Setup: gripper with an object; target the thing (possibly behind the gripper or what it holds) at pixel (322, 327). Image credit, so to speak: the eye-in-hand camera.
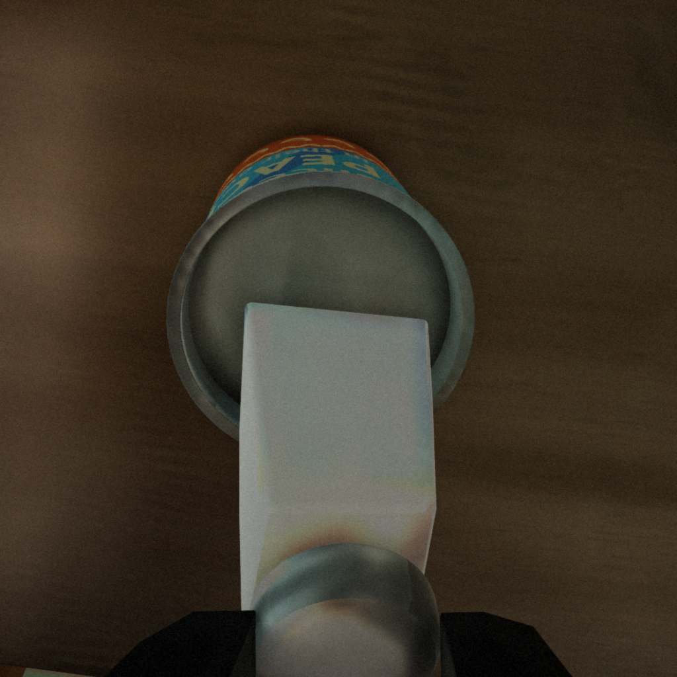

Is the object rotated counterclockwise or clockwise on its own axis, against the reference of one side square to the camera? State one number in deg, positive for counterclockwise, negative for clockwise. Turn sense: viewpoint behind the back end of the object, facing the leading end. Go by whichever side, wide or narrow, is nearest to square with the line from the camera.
-11

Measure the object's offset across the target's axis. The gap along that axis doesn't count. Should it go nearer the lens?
Yes

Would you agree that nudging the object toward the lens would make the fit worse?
No

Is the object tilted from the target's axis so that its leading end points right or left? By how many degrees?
Right, 1°

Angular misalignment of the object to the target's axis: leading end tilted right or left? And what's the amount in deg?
Right, 1°

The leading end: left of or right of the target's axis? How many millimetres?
Right, 0.1 mm

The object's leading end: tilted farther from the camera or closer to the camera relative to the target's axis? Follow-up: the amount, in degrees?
Closer, 8°

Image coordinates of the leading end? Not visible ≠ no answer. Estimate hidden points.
[327, 377]

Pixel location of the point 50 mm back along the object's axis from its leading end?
[340, 544]

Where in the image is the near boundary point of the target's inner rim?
[307, 186]

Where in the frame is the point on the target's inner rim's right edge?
[461, 312]

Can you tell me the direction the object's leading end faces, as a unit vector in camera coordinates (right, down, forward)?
[-0.05, -0.48, 0.87]

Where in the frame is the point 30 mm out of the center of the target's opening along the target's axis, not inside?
[328, 384]

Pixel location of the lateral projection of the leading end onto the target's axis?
[323, 338]

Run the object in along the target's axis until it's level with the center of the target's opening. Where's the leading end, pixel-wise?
[326, 365]
